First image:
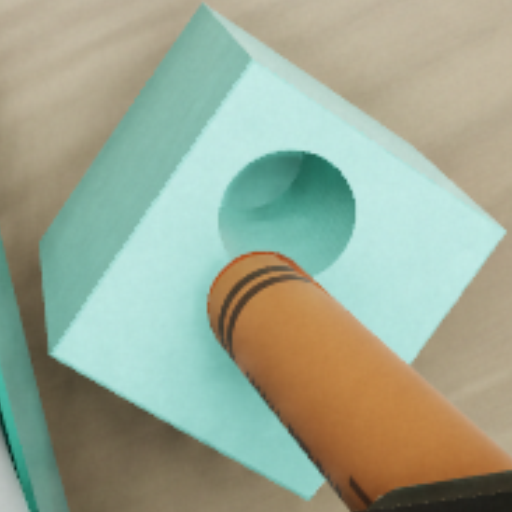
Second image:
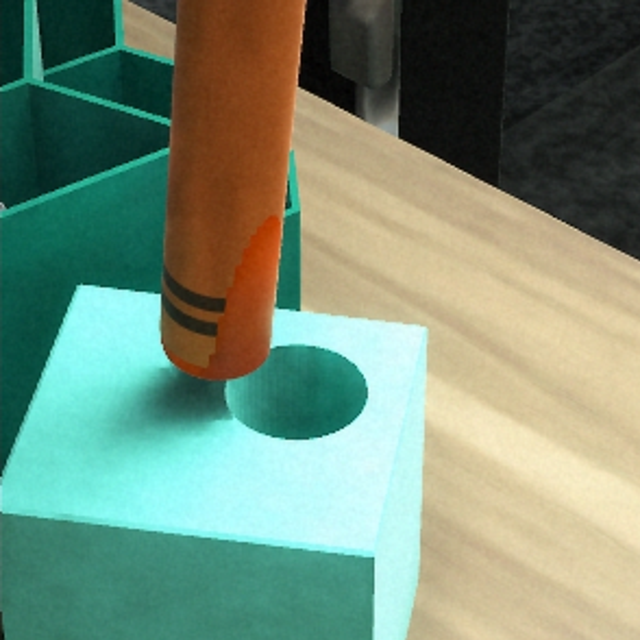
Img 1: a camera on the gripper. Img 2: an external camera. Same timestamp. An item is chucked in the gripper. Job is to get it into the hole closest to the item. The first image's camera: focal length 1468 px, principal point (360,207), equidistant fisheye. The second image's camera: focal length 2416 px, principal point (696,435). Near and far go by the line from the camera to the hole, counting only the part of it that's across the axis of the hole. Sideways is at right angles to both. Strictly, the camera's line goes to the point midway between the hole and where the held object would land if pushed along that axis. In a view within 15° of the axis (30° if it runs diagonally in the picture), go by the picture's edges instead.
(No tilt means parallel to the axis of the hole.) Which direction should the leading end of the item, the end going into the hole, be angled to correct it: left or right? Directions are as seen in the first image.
right

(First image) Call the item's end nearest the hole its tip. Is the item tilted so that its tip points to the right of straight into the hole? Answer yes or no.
no

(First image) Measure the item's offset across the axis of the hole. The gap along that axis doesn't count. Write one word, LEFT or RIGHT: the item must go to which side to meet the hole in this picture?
RIGHT

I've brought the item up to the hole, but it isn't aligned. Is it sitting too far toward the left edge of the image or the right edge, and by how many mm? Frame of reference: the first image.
The left edge, 9 mm

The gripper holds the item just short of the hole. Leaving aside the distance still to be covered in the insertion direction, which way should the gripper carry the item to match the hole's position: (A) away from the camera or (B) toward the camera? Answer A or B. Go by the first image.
B

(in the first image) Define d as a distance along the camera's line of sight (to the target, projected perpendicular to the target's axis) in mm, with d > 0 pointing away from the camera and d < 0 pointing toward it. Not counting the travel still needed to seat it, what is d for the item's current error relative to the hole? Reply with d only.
6
